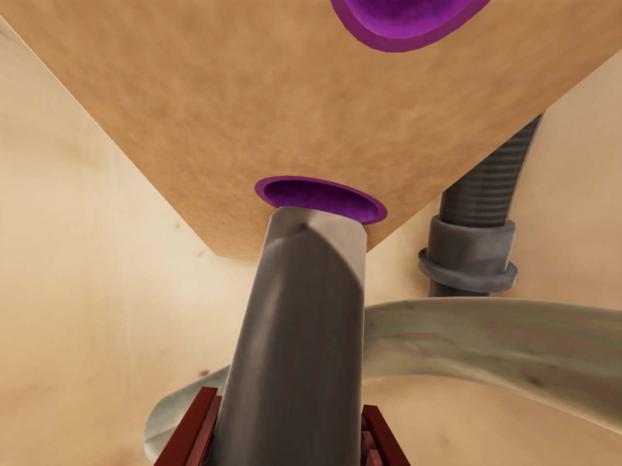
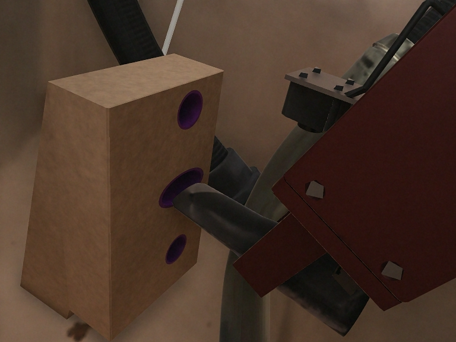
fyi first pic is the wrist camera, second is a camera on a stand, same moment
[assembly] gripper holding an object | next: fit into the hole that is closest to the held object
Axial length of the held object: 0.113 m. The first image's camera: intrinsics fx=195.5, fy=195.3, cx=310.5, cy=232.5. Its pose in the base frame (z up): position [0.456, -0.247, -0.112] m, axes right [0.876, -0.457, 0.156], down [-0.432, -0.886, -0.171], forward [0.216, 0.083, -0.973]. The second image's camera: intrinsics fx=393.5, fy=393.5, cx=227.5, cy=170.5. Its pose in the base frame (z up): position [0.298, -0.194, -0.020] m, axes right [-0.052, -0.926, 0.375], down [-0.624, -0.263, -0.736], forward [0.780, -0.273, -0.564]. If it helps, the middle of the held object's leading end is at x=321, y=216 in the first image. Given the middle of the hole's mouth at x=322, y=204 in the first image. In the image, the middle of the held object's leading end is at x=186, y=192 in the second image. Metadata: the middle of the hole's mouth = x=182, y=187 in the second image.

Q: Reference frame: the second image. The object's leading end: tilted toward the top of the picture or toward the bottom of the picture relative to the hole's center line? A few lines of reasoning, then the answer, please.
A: Leading end at x=186, y=192
50 mm back along its center line: x=255, y=238
If it were straight, that would be at x=258, y=229
The difference has a component of 8.8 px toward the bottom of the picture
At about 1.82 px/mm, that's 8.8 / 1.82 = 4.8 mm
Its back end leans asin(4.8 / 50) = 6° that way, so its leading end points toward the top of the picture
So: up
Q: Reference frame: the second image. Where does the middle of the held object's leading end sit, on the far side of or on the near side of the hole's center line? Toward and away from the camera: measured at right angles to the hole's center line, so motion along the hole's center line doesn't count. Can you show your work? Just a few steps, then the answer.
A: The second image: leading end at x=186, y=192, hole at x=182, y=187
The first image: leading end at x=321, y=216, hole at x=322, y=204
Let g be the gap along the axis, d the offset away from the second image's camera, and s the offset downward in the second image
s ≈ 1.8 mm
In the second image it looks 3.5 mm out along the axis: 0.88 g + 0.48 d = 3.5
In the first image it looks 0.3 mm across the axis (right is positive): 0.68 d - 0.73 s = 0.3
Solving: g = 2.7 mm, d = 2.4 mm
So: far side
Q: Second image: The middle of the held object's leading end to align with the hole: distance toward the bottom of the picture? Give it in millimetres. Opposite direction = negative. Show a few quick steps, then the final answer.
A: Leading end at x=186, y=192, hole at x=182, y=187
Gap along the axis ≈ 2.7 mm
Pushed straight in, it lands at x=182, y=190
Its miss has a component of 3.1 px toward the bottom of the picture
Scale that way ≈ 1.68 px/mm
Offset = 3.1 / 1.68 = 1.8 mm
So: -1.8
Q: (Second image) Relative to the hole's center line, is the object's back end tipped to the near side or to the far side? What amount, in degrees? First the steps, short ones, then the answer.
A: Leading end at x=186, y=192
50 mm back along its center line: x=255, y=238
If it were straight, that would be at x=258, y=229
The difference has a component of 2.0 px to the far side
At about 0.5 px/mm, that's 2.0 / 0.5 = 4.0 mm
Its back end leans asin(4.0 / 50) = 5° that way, so its leading end points to the near side
So: 5° to the far side
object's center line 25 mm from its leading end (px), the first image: x=309, y=296
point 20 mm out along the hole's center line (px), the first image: x=314, y=264
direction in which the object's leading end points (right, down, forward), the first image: [0.15, -0.93, 0.32]
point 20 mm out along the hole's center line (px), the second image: x=209, y=201
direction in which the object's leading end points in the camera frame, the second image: [-0.81, -0.49, 0.33]
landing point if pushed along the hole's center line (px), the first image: x=322, y=209
